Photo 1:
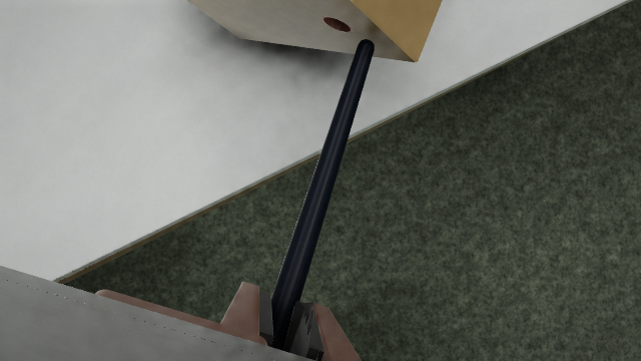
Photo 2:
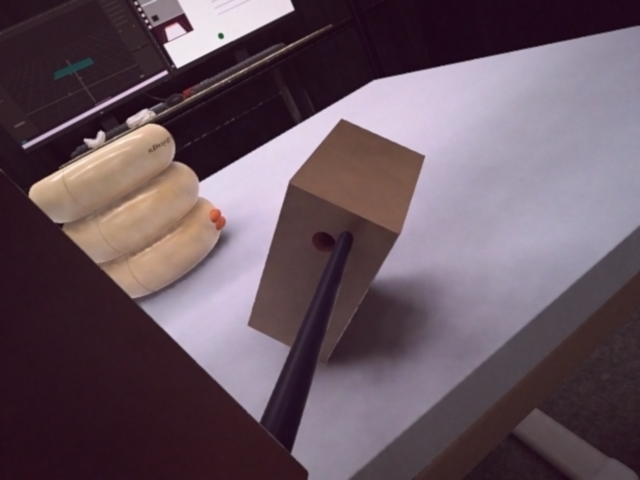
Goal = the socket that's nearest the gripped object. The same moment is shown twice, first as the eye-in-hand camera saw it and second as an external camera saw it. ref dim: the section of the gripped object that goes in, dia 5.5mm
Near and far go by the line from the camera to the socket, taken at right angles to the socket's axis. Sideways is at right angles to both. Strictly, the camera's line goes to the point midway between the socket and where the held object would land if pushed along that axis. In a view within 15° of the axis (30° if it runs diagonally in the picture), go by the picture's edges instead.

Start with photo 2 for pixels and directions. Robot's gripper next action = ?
Tilt the gripped object's rear end 3.9° left and 2.6° away from the camera, pivoting on its leading end. Shift the gripped object 5 mm left and 7 mm away from the camera. Then guide it straight in.
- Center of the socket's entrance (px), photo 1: (337, 24)
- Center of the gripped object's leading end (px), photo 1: (368, 40)
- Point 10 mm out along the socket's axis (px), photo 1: (322, 60)
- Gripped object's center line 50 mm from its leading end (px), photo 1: (307, 231)
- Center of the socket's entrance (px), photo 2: (323, 242)
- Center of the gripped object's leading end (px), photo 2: (347, 234)
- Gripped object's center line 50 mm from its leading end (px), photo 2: (292, 390)
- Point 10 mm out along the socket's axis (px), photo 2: (311, 263)
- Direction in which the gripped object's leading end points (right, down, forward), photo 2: [0.25, -0.57, 0.78]
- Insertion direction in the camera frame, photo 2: [0.33, -0.57, 0.75]
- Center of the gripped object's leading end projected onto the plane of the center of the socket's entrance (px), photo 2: (348, 232)
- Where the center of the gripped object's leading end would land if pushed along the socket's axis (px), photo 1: (369, 37)

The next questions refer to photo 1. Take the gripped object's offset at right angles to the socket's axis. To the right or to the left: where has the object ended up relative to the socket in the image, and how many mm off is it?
To the right, 9 mm

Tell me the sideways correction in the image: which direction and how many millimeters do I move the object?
Left, 9 mm

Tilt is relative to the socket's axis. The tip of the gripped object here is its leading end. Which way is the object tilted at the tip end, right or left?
Left
